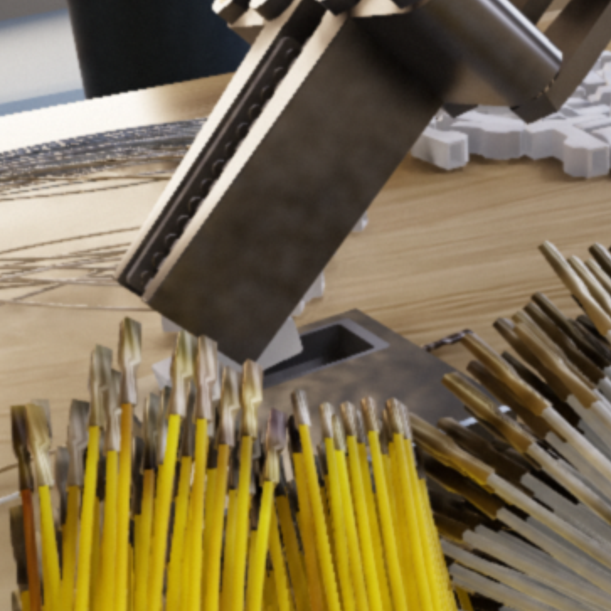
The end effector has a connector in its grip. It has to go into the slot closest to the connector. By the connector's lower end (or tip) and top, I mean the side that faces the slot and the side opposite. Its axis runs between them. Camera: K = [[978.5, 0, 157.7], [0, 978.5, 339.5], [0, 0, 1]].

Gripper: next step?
Swing the connector's top 10° right and 3° toward the camera, pivoting on its lower end. Move the connector 11 mm right and 9 mm away from the camera. Then push it straight in.
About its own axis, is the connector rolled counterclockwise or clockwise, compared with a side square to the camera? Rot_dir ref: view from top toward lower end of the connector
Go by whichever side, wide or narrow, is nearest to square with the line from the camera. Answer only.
counterclockwise
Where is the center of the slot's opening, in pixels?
[288, 357]
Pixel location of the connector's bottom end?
[232, 373]
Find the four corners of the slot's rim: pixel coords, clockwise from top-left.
[203, 367], [339, 323], [376, 347], [233, 396]
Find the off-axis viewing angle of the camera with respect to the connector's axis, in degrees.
66
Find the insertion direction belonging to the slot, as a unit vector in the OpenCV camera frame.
[0.16, 0.89, 0.42]
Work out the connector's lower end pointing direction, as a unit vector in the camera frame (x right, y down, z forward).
[0.33, 0.87, 0.36]
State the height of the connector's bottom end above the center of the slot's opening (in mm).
3
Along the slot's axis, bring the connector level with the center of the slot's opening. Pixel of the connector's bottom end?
[234, 385]
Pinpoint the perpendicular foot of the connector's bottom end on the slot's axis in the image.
[287, 346]
